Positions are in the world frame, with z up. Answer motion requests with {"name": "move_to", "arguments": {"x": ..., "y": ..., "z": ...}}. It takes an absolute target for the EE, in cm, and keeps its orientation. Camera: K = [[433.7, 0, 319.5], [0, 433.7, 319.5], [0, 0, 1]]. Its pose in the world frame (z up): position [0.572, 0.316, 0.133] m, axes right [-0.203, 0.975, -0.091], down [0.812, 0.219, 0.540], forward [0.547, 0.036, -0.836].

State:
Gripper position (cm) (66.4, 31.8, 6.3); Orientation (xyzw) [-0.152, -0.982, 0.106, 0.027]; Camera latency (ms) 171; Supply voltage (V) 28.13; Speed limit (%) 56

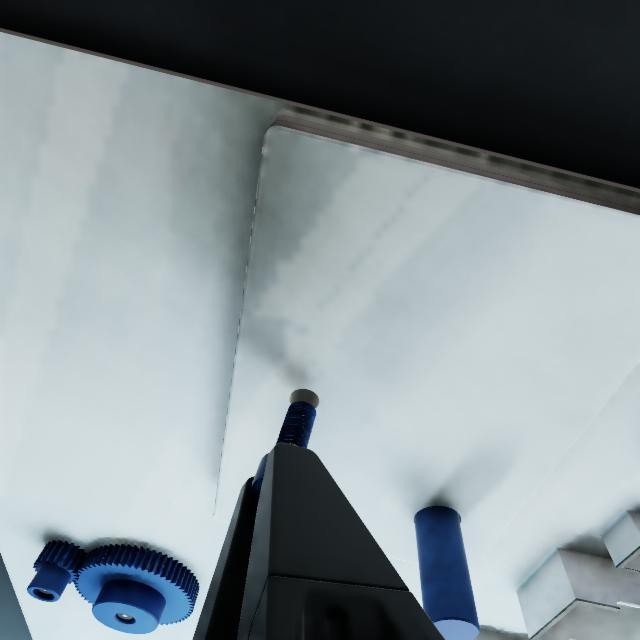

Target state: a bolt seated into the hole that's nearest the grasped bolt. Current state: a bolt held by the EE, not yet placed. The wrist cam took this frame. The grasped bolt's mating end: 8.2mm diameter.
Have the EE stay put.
{"name": "move_to", "arguments": {"x": 66.4, "y": 31.8, "z": 6.3}}

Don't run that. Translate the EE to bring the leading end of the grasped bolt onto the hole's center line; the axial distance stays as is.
{"name": "move_to", "arguments": {"x": 66.6, "y": 31.8, "z": 6.3}}
